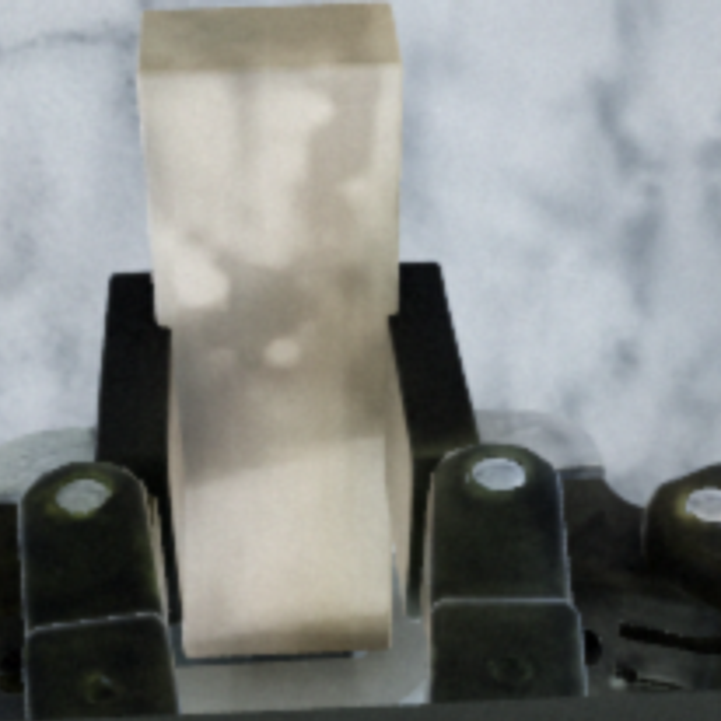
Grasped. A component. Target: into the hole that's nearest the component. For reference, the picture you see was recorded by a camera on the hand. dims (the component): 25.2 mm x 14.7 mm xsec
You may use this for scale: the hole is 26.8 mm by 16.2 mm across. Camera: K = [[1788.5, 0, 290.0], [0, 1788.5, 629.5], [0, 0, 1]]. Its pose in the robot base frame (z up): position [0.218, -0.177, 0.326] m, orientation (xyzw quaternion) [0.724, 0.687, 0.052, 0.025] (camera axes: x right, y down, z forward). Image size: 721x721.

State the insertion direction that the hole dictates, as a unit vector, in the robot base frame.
[0.86, 0.00, -0.51]
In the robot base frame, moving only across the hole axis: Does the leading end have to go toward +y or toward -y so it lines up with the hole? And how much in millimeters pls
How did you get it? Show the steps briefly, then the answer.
Move to the right ≈ -4.0 mm, along [0.01, 1.00, 0.03]
Move further from the camera ≈ 0.4 mm, along [-0.51, 0.03, -0.86]
y: -4.0 × 1.0 + 0.4 × 0.03 = -4.0 mm
So: -y, 4.0 mm
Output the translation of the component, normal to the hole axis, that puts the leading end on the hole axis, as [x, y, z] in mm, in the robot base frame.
[-0.3, -4.0, -0.4]
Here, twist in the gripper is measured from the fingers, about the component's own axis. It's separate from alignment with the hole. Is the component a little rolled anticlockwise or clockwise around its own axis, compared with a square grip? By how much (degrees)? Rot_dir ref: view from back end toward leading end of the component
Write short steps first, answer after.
Across its leading end, its midline runs from (185, 620) to (386, 612)
Square in the fingers, that would run from (185, 620) to (386, 611)
So it's rolled about 1° clockwise
So: Clockwise, 1°
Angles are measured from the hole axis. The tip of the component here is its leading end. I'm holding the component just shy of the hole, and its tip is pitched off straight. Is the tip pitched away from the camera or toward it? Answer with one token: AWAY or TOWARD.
AWAY
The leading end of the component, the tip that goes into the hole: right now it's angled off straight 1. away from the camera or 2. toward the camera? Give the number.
1
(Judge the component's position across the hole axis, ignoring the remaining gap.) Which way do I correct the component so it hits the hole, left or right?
left
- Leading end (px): (286, 616)
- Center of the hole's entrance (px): (254, 623)
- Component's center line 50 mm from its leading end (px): (275, 264)
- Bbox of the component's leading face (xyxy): [184, 574, 391, 659]
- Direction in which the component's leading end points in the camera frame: [0.02, 0.74, 0.67]
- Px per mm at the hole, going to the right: 8.0
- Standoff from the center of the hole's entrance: 1.2 mm
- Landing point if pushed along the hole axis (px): (286, 623)
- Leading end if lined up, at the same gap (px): (253, 615)
